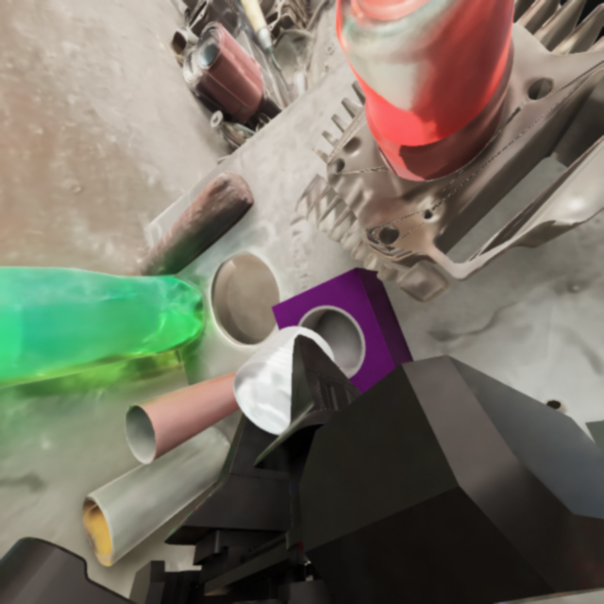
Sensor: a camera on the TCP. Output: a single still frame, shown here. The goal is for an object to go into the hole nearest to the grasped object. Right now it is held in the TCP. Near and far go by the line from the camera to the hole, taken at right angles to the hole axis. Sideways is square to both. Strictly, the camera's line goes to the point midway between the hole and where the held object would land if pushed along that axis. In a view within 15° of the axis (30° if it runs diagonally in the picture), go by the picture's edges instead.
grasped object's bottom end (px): (300, 357)
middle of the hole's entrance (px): (327, 344)
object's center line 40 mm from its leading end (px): (272, 398)
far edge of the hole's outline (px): (301, 355)
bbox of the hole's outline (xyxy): [297, 309, 361, 379]
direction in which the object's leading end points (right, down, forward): [0.36, -0.33, 0.88]
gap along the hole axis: 14 mm
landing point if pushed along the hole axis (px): (311, 353)
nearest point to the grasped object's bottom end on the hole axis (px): (317, 348)
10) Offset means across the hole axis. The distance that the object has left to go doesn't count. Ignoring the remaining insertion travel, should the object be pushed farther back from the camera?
No.
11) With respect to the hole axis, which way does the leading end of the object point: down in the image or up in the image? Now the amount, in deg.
up, 18°
